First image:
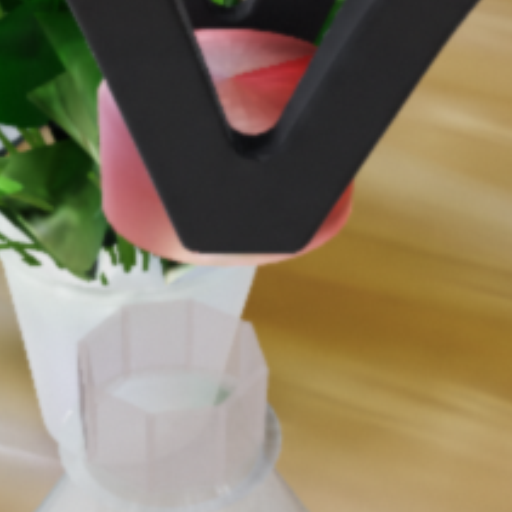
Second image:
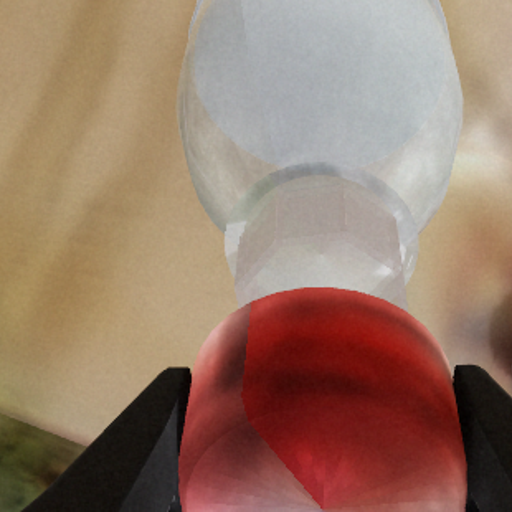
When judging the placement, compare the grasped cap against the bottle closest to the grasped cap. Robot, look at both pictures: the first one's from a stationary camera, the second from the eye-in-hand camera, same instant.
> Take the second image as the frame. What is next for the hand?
Shift the grasped cap 7 mm to the far side. Then guide it straight on.
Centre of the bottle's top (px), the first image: x=171, y=354
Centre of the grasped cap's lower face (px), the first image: x=227, y=195
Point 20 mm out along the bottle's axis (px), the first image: x=172, y=236
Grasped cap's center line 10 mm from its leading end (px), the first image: x=229, y=128
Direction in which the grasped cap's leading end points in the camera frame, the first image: [-0.03, 0.86, 0.51]
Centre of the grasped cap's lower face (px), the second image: x=322, y=393
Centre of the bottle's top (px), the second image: x=321, y=304
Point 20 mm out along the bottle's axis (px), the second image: x=323, y=401
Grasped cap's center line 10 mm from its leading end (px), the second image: x=323, y=457
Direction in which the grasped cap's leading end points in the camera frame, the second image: [0.01, -0.46, 0.89]
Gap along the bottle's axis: 26 mm
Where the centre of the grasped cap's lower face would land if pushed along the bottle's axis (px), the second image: x=319, y=266
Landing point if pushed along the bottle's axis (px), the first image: x=222, y=352
